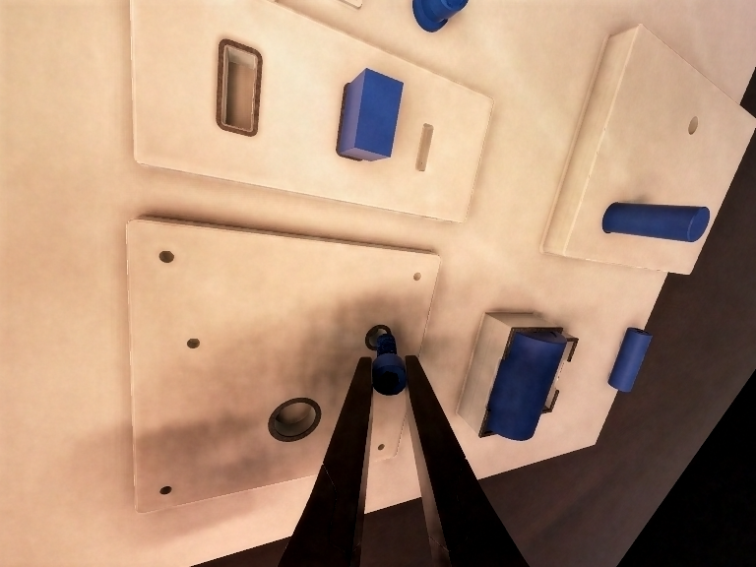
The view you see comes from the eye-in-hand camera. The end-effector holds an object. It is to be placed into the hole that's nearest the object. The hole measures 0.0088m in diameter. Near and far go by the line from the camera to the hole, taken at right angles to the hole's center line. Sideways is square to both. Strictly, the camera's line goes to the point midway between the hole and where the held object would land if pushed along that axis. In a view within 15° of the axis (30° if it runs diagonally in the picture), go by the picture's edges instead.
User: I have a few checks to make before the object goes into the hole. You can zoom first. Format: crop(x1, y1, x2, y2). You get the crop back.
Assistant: crop(340, 290, 450, 400)
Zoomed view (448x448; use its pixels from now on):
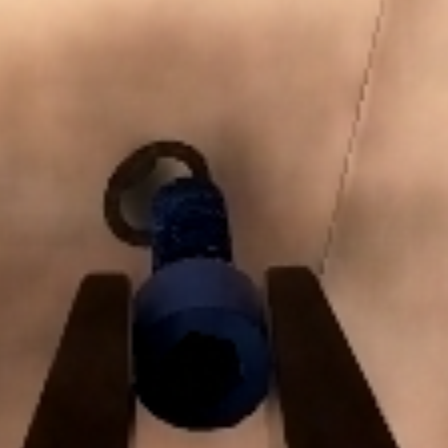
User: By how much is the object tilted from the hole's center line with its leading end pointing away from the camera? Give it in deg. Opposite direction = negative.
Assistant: 14
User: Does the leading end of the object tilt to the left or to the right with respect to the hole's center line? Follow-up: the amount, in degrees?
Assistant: right, 17 degrees
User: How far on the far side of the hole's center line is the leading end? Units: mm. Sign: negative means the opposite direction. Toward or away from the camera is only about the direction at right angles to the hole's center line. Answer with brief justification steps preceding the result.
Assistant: Leading end at (188, 209), hole at (158, 195)
Gap along the axis ≈ 2.1 mm
Pushed straight in, it lands at (180, 200)
Its miss has a component of 19.6 px further from the camera
Scale that way ≈ 7.46 px/mm
Offset = 19.6 / 7.46 = 2.6 mm
Answer: 2.6
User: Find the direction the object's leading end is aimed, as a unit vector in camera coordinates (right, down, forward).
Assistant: [-0.02, -0.31, 0.95]
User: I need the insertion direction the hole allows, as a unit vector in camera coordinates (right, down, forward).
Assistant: [-0.39, -0.29, 0.87]
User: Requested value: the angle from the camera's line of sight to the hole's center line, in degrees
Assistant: 37 degrees
